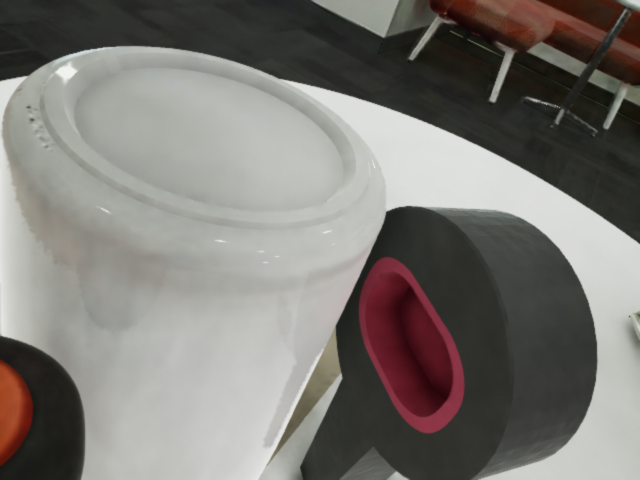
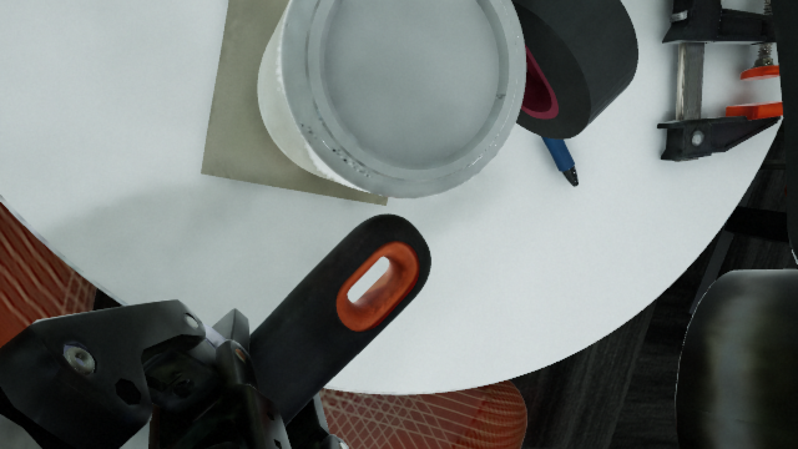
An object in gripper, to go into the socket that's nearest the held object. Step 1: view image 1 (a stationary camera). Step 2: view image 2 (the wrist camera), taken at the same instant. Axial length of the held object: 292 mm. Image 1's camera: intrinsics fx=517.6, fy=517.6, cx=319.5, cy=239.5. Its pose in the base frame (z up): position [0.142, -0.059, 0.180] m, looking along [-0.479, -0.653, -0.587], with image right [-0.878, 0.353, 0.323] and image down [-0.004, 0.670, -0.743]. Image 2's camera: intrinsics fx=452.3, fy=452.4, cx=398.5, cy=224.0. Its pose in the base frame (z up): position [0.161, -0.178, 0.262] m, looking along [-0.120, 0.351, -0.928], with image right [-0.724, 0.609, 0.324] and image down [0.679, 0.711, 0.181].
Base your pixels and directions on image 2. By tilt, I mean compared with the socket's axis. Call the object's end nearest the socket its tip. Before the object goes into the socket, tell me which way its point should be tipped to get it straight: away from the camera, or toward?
Toward
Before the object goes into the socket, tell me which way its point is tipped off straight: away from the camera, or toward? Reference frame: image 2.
Away
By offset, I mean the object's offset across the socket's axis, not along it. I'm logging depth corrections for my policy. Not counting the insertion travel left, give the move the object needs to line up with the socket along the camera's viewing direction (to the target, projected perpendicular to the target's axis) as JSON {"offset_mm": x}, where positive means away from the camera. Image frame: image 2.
{"offset_mm": 0.9}
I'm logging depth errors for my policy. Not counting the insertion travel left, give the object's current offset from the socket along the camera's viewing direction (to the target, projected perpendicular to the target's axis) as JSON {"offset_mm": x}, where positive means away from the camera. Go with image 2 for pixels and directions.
{"offset_mm": -0.9}
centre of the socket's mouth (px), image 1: (403, 341)
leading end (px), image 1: (84, 441)
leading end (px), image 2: (417, 230)
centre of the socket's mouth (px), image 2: (518, 75)
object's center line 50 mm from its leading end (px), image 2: (325, 315)
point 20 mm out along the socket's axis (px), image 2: (486, 105)
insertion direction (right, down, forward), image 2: [0.72, -0.68, 0.12]
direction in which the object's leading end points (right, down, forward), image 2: [0.73, -0.66, 0.17]
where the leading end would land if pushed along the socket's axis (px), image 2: (548, 106)
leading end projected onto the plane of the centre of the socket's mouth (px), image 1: (448, 380)
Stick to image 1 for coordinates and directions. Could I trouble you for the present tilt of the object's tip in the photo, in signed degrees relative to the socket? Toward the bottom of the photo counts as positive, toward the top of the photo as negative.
+3°
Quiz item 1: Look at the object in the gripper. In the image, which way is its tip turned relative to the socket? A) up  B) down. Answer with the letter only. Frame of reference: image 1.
B
